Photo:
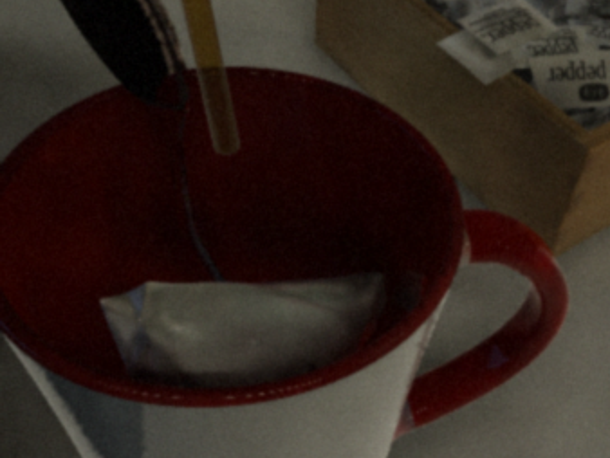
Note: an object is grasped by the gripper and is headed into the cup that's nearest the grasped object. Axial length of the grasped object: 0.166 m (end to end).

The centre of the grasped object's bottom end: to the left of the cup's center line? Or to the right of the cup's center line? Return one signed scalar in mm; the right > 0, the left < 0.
-1.4
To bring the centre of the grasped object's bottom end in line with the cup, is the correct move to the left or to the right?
Right
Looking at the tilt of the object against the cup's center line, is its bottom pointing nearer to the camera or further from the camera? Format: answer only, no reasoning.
Nearer
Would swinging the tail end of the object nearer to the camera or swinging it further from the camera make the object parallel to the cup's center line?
Nearer
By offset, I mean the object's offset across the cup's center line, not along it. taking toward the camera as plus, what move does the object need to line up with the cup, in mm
+6.2 mm
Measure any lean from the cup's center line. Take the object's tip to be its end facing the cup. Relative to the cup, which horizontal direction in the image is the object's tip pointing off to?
Right
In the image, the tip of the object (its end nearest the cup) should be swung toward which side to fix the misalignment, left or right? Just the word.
left
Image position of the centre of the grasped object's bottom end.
(227, 149)
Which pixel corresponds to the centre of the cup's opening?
(238, 197)
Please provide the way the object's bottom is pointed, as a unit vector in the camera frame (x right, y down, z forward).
[-0.02, 0.78, 0.62]
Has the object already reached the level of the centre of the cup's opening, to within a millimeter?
No
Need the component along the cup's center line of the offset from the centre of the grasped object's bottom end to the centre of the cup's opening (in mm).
7.0
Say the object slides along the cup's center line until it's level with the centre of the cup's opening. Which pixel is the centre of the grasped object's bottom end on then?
(229, 175)
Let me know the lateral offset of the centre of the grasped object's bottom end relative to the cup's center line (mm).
6.4
